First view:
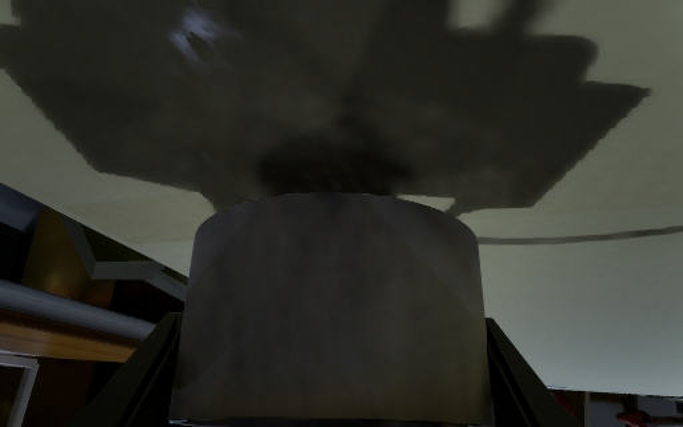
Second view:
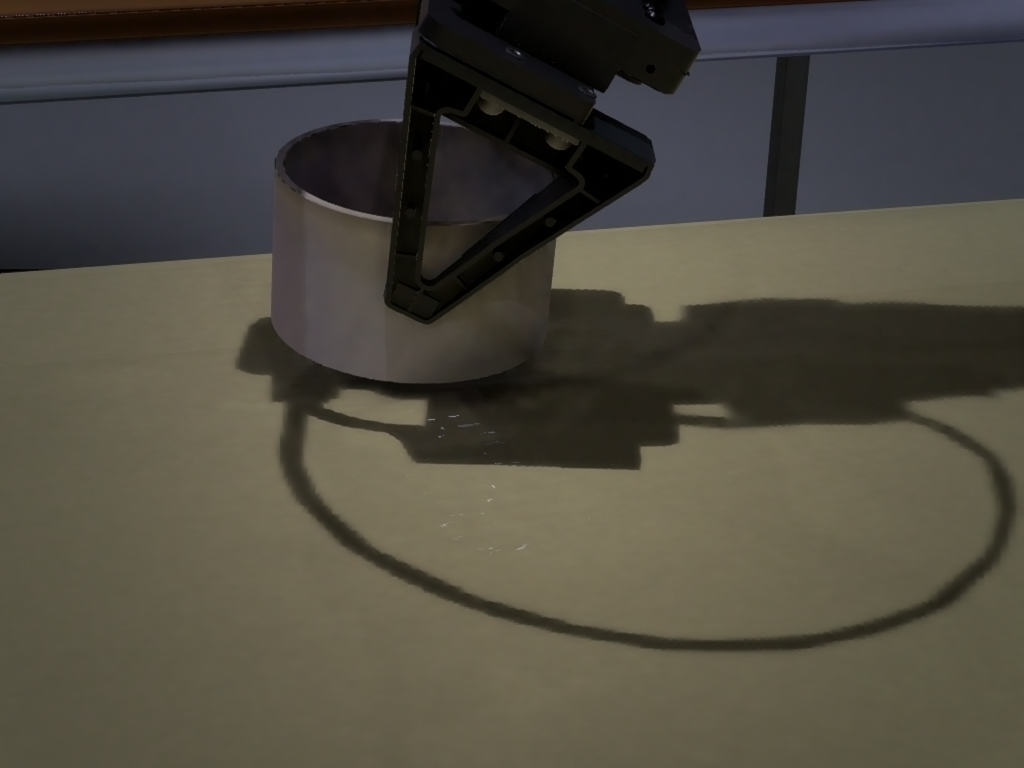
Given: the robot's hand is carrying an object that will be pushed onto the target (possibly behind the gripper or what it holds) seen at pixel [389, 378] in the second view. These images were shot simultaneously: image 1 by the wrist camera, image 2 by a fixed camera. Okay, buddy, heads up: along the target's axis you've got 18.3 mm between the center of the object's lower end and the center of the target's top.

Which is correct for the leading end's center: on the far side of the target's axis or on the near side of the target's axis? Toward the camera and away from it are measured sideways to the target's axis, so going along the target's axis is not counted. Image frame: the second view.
Far side
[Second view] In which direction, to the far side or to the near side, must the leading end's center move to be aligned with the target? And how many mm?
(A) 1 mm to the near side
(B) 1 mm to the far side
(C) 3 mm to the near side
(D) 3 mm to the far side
C
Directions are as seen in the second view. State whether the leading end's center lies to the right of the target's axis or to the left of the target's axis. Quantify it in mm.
Right, 6 mm
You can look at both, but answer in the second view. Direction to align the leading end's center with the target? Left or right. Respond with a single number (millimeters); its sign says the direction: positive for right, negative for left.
-6
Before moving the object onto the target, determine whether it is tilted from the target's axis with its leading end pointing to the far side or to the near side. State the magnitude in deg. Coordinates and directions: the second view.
Far side, 3°
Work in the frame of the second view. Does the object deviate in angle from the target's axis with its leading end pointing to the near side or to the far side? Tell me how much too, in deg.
Far side, 3°
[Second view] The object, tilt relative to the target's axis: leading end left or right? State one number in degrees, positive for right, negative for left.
-3
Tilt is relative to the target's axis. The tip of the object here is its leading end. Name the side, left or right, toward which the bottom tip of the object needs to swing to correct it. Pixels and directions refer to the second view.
right
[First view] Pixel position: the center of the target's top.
(350, 204)
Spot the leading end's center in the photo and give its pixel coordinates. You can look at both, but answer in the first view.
(336, 253)
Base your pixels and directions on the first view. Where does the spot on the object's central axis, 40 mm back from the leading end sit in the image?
(332, 394)
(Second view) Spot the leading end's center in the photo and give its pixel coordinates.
(409, 319)
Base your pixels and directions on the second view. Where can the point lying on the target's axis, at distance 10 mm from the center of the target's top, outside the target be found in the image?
(389, 348)
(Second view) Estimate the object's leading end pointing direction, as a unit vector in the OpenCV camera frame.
[-0.08, 0.88, 0.46]
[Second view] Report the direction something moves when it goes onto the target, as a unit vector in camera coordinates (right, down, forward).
[-0.03, 0.91, 0.42]
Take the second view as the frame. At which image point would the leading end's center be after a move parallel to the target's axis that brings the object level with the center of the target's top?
(409, 375)
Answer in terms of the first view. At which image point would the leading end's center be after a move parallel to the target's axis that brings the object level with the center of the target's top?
(341, 196)
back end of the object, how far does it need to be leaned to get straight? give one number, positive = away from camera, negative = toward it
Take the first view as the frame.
+3°
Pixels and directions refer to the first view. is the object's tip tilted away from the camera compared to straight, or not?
yes
